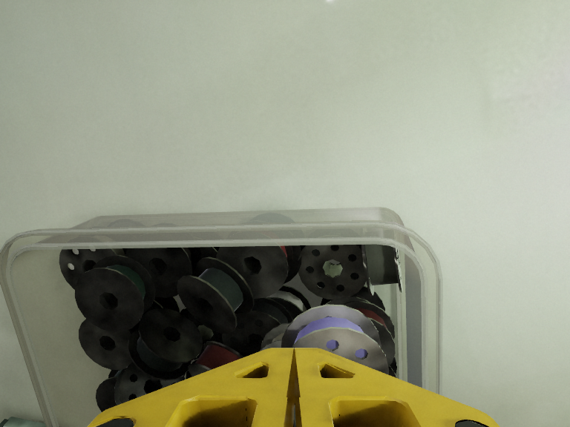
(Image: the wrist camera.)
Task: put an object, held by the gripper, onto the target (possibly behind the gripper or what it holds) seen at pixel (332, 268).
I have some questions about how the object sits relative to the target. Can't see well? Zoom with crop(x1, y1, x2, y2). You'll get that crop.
crop(190, 130, 460, 400)
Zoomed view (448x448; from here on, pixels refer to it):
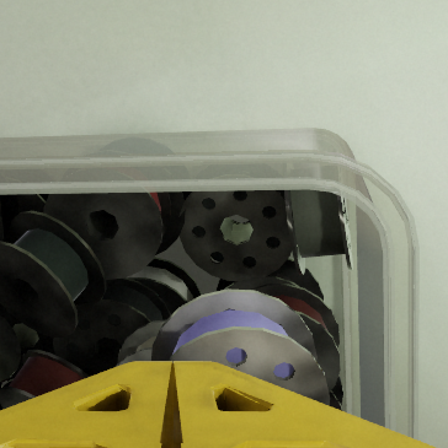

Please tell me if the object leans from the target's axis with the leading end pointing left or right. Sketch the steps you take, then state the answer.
Leading end at [233, 361]
10 mm back along its center line: [241, 412]
If it were straight, that would be at [224, 412]
The difference has a component of 16.6 px right
At about 8.77 px/mm, that's 16.6 / 8.77 = 1.9 mm
Its back end leans asin(1.9 / 10) = 11° that way, so its leading end points left
Final answer: Left

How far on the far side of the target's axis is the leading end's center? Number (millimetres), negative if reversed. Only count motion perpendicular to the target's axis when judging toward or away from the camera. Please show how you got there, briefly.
Leading end at [233, 361], target at [236, 229]
Gap along the axis ≈ 43.6 mm
Pushed straight on, it lands at [258, 214]
Its miss has a component of 19.9 px towards the camera
Scale that way ≈ 5.11 px/mm
Offset = 19.9 / 5.11 = 3.9 mm
Final answer: -3.9

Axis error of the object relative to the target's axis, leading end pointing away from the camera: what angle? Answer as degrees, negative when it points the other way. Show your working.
Leading end at [233, 361]
10 mm back along its center line: [241, 412]
If it were straight, that would be at [224, 412]
The difference has a component of 2.2 px towards the camera
At about 7.04 px/mm, that's 2.2 / 7.04 = 0.3 mm
Its back end leans asin(0.3 / 10) = 2° that way, so its leading end points away from the camera
Final answer: 2
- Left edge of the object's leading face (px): [151, 351]
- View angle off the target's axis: 27°
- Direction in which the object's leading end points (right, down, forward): [-0.01, -0.35, 0.94]
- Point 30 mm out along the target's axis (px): [215, 322]
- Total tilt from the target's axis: 11°
